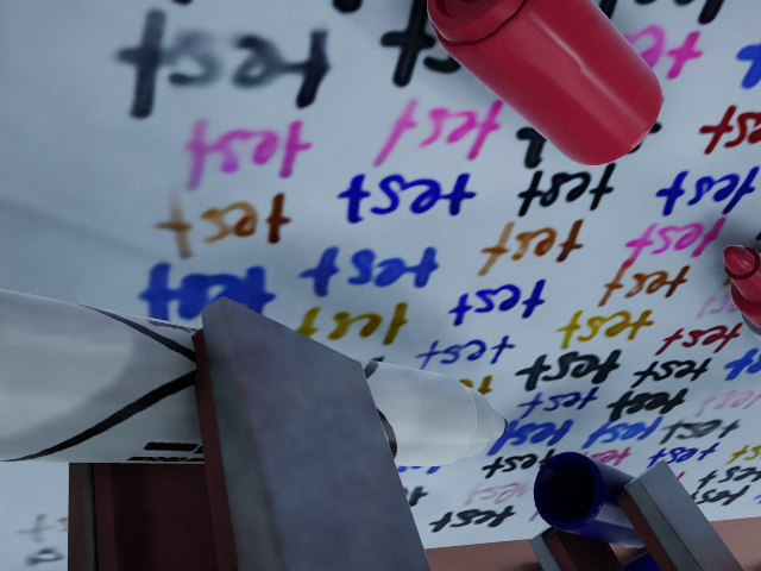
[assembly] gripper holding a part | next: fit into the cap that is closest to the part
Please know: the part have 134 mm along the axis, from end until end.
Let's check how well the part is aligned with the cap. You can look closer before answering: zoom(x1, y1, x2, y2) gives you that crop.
zoom(370, 301, 640, 571)
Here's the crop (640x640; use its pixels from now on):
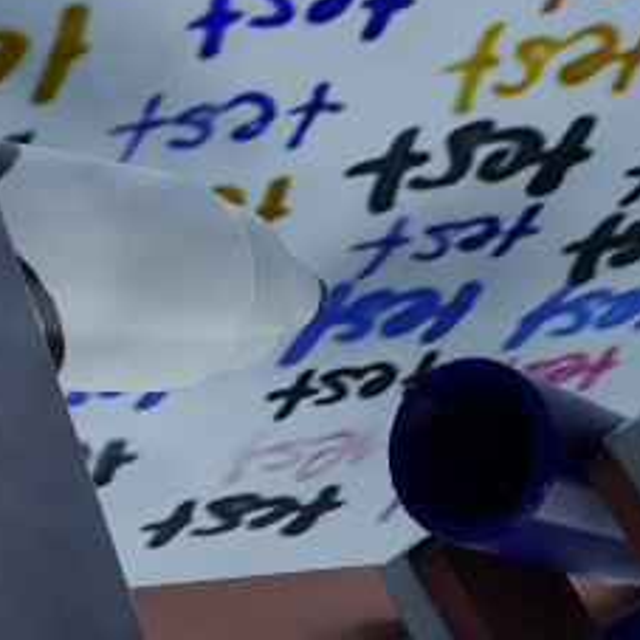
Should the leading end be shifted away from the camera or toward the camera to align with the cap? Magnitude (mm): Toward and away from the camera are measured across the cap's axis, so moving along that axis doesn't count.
toward, 4.5 mm
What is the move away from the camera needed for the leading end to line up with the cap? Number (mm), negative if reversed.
-4.5
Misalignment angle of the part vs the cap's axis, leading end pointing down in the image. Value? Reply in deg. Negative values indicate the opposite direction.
-7
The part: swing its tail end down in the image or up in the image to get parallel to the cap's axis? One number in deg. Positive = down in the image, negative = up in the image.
-7
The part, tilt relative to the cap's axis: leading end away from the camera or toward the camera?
away
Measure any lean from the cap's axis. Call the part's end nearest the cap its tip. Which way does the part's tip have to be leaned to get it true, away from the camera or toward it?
Toward
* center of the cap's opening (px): (465, 447)
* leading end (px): (322, 297)
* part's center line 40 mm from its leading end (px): (64, 271)
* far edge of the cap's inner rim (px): (402, 422)
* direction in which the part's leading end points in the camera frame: [0.55, 0.17, 0.82]
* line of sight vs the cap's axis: 31 degrees
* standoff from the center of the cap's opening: 21.4 mm
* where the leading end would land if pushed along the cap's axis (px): (451, 350)
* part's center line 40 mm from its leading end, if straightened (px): (10, 170)
